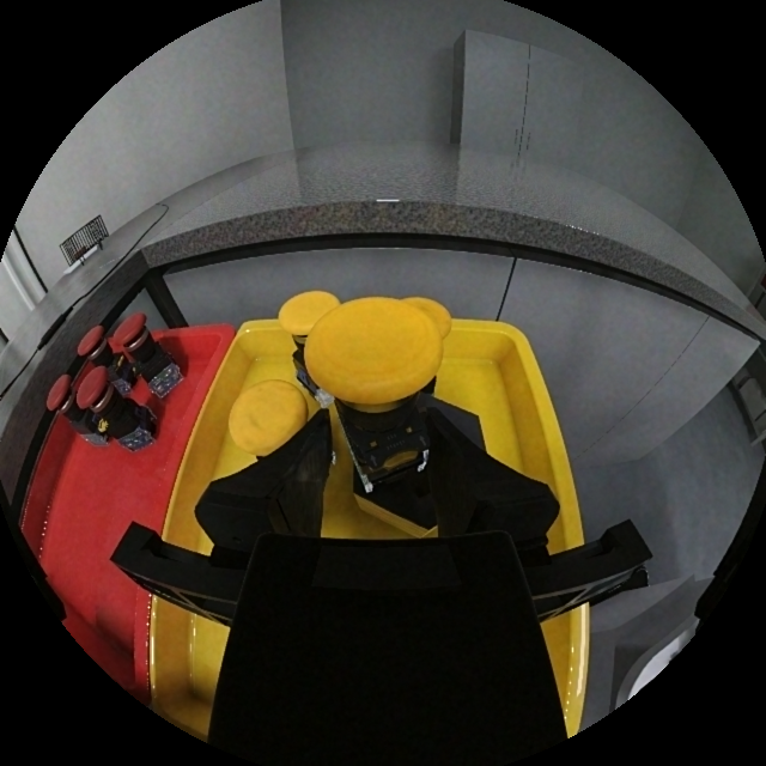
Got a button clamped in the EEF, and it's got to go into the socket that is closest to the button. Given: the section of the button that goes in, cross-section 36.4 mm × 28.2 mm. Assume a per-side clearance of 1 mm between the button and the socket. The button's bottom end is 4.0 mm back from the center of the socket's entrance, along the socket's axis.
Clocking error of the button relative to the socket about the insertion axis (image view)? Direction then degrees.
CW 9 deg
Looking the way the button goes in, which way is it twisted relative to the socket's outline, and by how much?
Clockwise, 9°
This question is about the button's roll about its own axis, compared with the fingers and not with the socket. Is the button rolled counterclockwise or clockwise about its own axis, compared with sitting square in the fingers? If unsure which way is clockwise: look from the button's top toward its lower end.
counterclockwise
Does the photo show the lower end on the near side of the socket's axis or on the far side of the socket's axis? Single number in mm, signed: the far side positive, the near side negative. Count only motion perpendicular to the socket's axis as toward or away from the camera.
-4
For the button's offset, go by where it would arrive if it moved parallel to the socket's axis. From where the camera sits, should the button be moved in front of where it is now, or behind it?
behind
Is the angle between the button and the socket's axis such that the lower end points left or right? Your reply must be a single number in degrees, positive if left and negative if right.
-1
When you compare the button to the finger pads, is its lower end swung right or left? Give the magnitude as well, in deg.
3° right
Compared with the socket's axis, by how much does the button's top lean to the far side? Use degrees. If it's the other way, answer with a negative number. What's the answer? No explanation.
0
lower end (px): (382, 452)
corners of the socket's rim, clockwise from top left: (375, 437), (424, 410), (469, 465), (419, 499)
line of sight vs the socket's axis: 24°
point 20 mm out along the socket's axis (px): (427, 433)
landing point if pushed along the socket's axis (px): (382, 455)
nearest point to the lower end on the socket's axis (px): (423, 448)
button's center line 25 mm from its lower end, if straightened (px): (381, 427)
